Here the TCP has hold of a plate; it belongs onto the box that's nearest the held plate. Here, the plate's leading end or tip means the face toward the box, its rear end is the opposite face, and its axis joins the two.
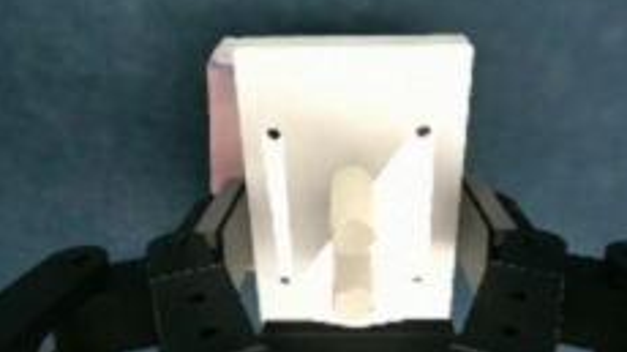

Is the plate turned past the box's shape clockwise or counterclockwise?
counterclockwise

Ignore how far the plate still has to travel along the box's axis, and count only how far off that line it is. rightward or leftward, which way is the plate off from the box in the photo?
rightward
